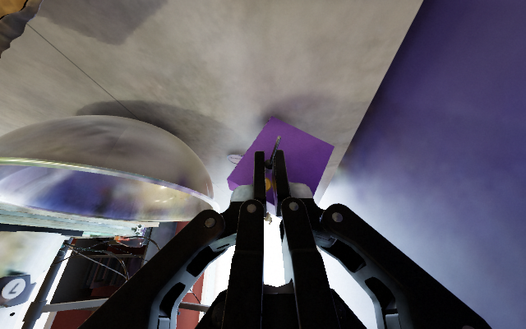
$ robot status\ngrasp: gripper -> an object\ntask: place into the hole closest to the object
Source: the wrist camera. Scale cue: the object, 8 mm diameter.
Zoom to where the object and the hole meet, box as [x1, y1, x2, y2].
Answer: [230, 130, 330, 230]
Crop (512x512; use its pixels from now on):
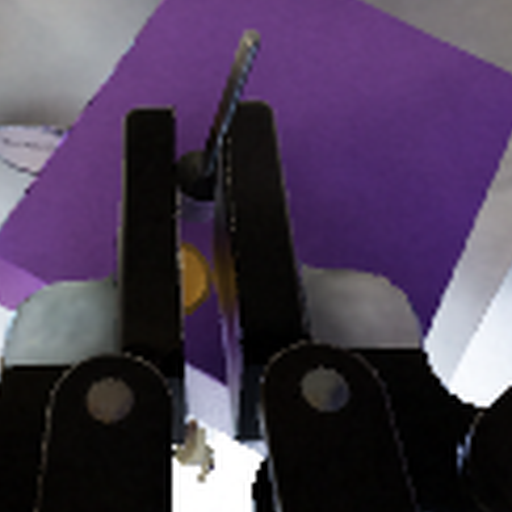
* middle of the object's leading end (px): (193, 201)
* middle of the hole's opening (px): (172, 277)
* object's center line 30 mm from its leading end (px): (236, 80)
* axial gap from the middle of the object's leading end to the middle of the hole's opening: 0.017 m
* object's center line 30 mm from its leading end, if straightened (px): (226, 87)
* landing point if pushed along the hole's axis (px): (180, 248)
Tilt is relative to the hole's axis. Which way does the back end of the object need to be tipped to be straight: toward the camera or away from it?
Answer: The back end needs to be tipped toward the camera.
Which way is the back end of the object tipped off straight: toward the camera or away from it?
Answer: The back end is tipped away from the camera.
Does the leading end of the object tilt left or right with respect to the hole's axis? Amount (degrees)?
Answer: left, 2 degrees
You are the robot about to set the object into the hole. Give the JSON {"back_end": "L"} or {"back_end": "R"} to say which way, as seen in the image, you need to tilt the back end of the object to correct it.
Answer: {"back_end": "L"}
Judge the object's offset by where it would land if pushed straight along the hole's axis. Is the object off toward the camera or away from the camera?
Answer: away from the camera
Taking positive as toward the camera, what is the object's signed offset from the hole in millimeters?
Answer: -5 mm
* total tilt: 3 degrees
